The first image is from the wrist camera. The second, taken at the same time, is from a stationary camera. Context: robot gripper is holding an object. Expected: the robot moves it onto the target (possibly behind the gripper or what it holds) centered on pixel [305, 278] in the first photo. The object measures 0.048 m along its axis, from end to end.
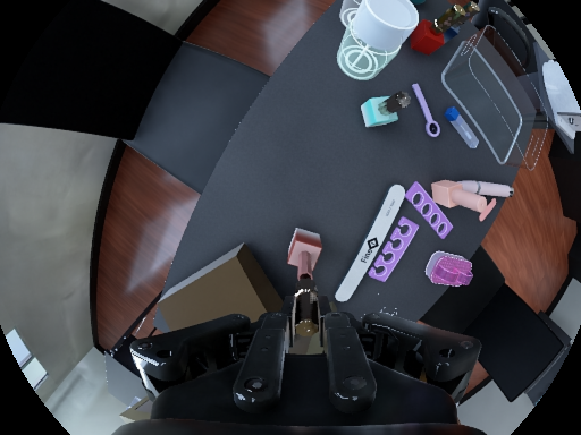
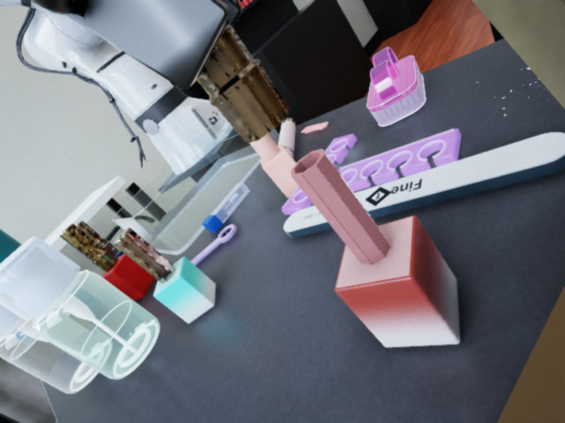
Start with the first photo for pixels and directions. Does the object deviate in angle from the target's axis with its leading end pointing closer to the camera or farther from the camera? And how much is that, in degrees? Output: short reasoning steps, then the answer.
If it were straight, the object would be seen about 34° from end-on
It's seen about 35° from end-on
Its rear end leans 35 - 34 = 1° farther from the camera, so its leading end points closer to the camera
Answer: Closer, 1 degree
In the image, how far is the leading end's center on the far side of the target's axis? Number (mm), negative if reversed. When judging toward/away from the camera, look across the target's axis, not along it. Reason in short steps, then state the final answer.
The first photo: leading end at (306,286), target at (305,278)
The second photo: leading end at (268,125), target at (307,162)
Let g be the gap along the axis, d the offset away from the first photo's camera, and s the offset to the right in the first photo
s ≈ 0.5 mm
In the first photo it looks 6.6 mm out along the axis: 0.53 g + 0.85 d = 6.6
In the second photo it looks 16.1 mm out along the axis: 0.94 g - 0.07 d + 0.35 s = 16.1
Solving: g = 16.7 mm, d = -2.7 mm
Answer: -2.7
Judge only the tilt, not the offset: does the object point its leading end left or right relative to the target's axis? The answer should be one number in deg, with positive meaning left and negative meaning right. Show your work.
Leading end at (306,286)
30 mm back along its center line: (306,310)
If it were straight, that would be at (306,310)
The difference has a component of 0.1 px left
At about 1.46 px/mm, that's 0.1 / 1.46 = 0.1 mm
Its rear end leans asin(0.1 / 30) = 0° that way
Answer: 0
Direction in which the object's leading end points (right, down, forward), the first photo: [0.05, -0.29, 0.96]
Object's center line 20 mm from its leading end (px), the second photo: (225,68)
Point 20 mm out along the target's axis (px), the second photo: (268,112)
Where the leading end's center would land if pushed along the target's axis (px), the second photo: (299,166)
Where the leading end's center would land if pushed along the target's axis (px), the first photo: (305,275)
